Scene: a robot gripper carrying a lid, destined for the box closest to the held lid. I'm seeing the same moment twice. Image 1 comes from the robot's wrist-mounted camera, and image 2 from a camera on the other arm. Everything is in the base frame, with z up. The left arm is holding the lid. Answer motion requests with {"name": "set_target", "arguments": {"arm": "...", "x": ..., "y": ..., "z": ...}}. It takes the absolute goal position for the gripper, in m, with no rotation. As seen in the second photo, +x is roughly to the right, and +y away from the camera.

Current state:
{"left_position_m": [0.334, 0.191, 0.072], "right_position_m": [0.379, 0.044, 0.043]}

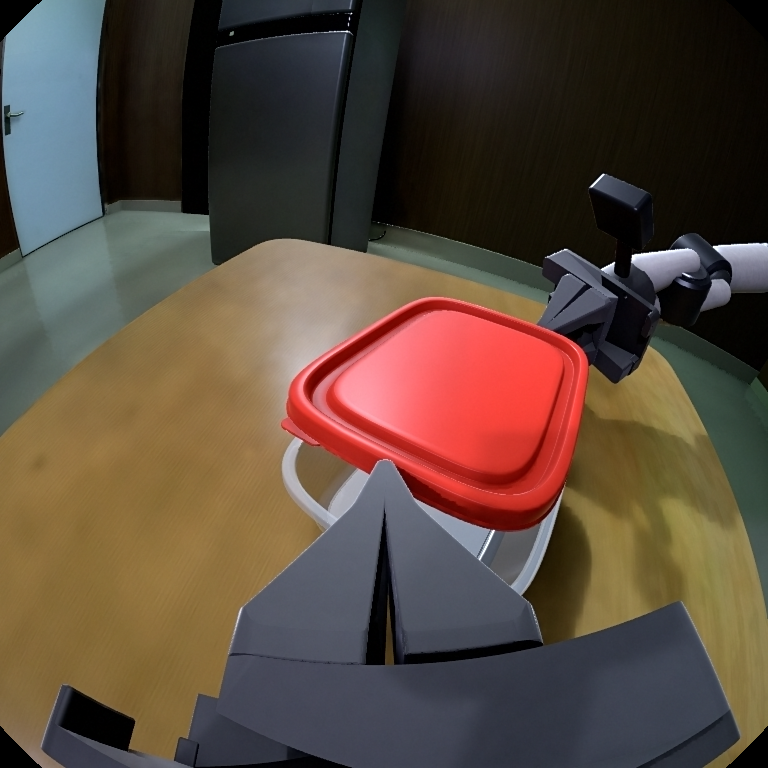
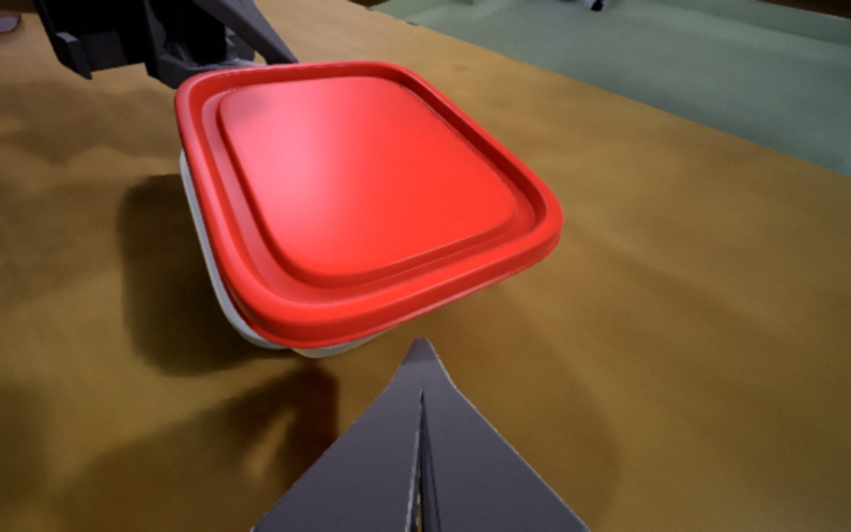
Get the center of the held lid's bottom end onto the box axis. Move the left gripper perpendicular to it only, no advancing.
{"name": "set_target", "arguments": {"arm": "left", "x": 0.318, "y": 0.203, "z": 0.072}}
